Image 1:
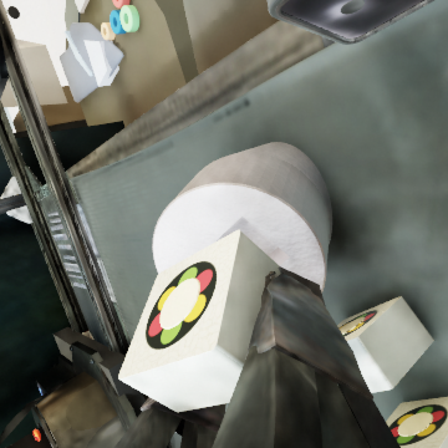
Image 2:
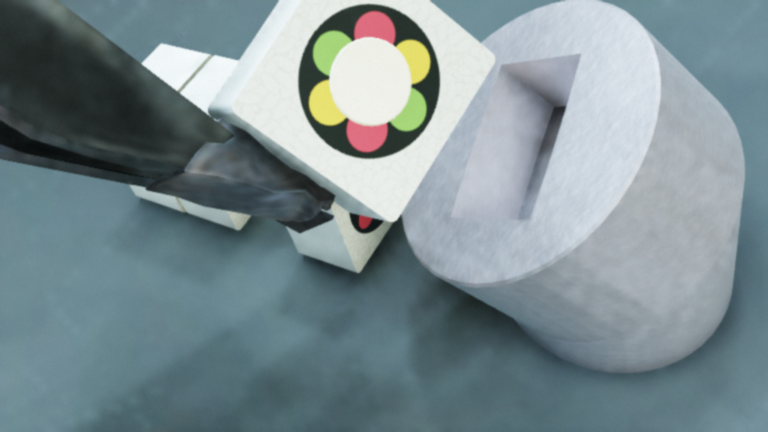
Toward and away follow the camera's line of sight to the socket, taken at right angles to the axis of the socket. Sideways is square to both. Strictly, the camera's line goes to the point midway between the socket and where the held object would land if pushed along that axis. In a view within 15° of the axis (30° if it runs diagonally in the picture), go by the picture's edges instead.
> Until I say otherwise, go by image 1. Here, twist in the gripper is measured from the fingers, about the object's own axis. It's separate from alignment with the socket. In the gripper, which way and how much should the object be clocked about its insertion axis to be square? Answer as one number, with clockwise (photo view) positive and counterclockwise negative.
-11°
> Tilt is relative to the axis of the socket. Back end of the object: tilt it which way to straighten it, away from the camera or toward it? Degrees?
Toward the camera, 13°
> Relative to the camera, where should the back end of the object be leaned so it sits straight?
Toward the camera
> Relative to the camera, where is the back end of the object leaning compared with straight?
Away from the camera
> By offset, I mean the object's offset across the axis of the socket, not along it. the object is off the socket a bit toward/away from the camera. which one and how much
toward, 20.4 mm
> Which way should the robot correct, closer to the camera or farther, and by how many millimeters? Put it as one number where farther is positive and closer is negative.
+20.4 mm
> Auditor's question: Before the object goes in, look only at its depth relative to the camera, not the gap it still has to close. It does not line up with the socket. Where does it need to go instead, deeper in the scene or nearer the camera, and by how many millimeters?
Deeper in the scene, 20.4 mm
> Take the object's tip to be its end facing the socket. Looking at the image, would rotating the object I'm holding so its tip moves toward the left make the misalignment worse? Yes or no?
Yes
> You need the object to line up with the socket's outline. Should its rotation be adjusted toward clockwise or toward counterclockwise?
It should be adjusted toward counterclockwise.
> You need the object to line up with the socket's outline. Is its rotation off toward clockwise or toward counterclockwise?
It's off toward clockwise.
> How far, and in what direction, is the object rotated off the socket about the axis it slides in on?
11 degrees clockwise
